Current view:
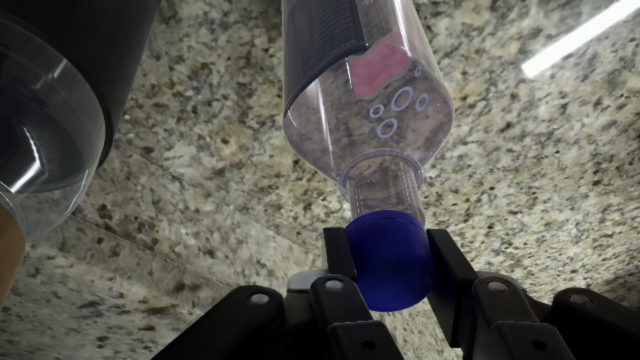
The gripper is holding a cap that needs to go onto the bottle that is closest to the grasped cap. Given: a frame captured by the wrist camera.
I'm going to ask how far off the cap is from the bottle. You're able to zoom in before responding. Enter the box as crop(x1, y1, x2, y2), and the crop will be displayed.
crop(300, 190, 450, 340)
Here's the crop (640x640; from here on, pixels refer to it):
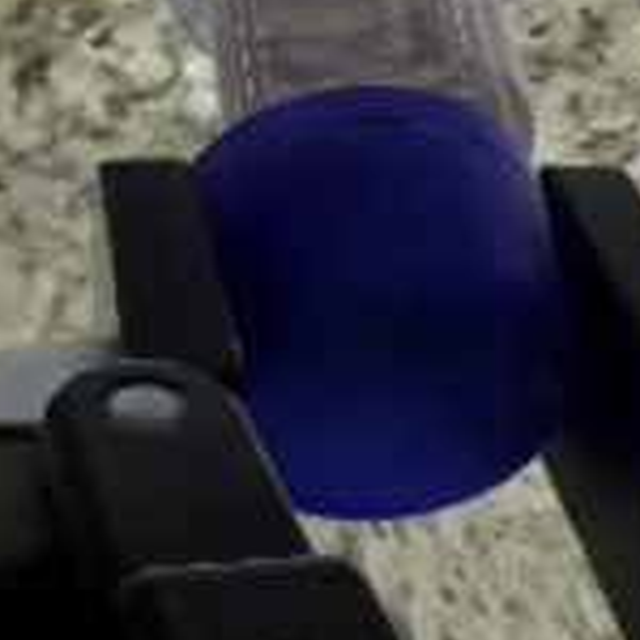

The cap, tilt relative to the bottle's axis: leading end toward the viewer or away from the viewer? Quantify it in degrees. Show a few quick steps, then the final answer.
Leading end at (351, 220)
10 mm back along its center line: (368, 316)
If it were straight, that would be at (370, 326)
The difference has a component of 8.8 px toward the viewer
At about 7.38 px/mm, that's 8.8 / 7.38 = 1.2 mm
Its rear end leans asin(1.2 / 10) = 7° that way, so its leading end points away from the viewer
Final answer: away, 7 deg

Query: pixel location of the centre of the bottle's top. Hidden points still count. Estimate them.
(380, 151)

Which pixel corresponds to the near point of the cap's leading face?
(324, 86)

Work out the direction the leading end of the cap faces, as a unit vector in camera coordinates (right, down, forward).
[-0.03, -0.63, 0.77]

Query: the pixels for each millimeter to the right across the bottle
12.4

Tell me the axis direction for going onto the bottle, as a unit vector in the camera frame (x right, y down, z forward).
[-0.06, -0.72, 0.69]

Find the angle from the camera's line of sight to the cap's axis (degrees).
47 deg

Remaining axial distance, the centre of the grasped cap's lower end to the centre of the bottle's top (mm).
6.0 mm

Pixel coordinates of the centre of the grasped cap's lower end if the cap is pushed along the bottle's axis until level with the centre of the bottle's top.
(340, 161)
